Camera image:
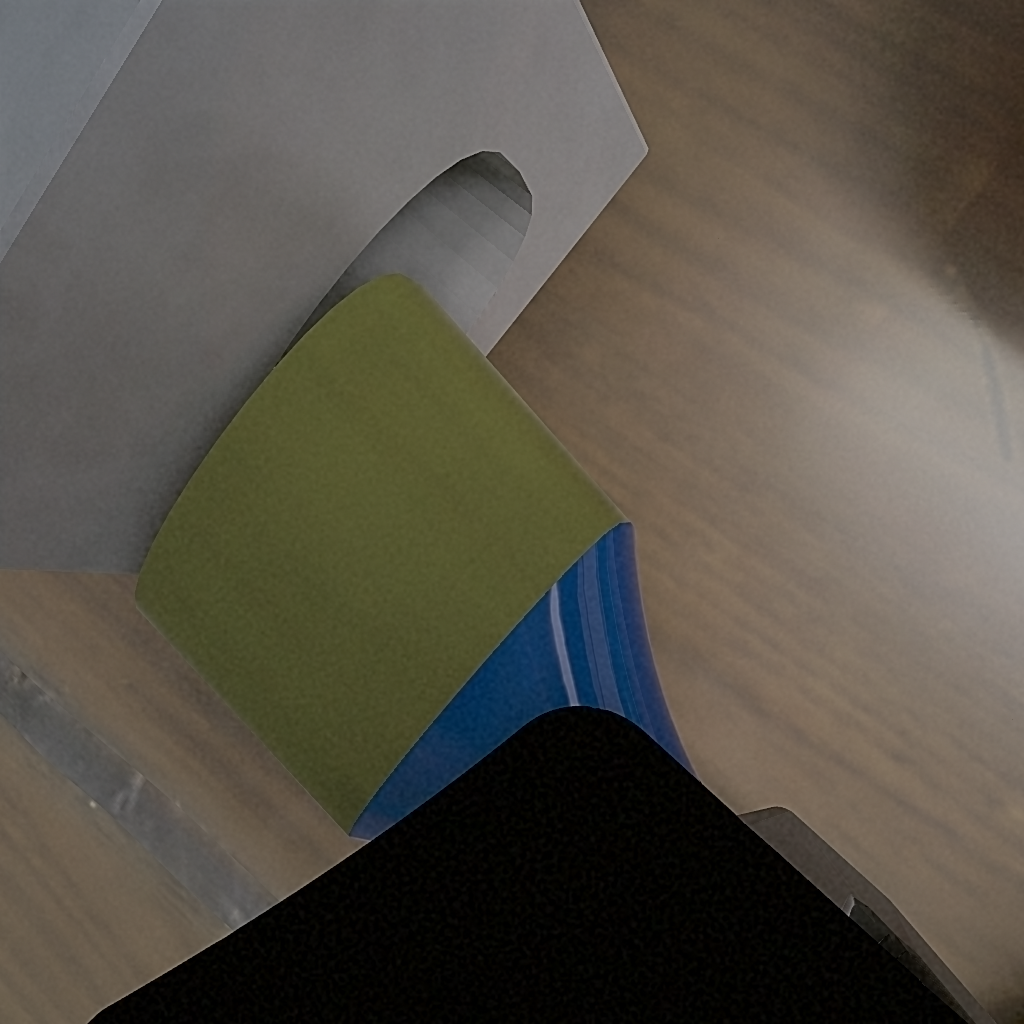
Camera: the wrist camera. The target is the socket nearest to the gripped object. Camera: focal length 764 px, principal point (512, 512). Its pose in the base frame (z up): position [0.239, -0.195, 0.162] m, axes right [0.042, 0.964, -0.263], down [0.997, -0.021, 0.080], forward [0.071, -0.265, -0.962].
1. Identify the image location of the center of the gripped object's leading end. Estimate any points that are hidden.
(292, 459)
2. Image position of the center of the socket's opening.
(384, 343)
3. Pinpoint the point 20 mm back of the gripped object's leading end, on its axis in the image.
(394, 564)
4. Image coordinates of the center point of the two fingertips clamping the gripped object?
(755, 921)
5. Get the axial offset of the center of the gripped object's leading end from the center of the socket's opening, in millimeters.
4.8
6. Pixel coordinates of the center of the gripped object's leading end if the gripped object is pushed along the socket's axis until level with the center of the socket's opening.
(272, 435)
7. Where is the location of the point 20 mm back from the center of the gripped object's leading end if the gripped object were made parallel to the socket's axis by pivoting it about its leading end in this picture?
(386, 567)
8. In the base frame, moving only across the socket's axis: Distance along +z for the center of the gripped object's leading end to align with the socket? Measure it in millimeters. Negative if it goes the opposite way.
-7.1
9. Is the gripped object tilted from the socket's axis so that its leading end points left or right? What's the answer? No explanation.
left
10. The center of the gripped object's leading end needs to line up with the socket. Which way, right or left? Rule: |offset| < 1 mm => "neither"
right
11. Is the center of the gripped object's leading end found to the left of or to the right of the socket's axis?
left
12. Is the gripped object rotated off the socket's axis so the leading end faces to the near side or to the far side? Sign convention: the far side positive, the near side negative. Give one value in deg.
-3.0
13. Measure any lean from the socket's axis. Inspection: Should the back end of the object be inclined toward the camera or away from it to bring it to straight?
The back end should be inclined 3.0° toward the camera.
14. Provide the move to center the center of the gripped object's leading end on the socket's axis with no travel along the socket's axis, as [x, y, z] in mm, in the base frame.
[-11.6, 13.0, -7.1]
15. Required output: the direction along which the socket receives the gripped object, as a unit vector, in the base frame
[-0.65, -0.72, -0.24]
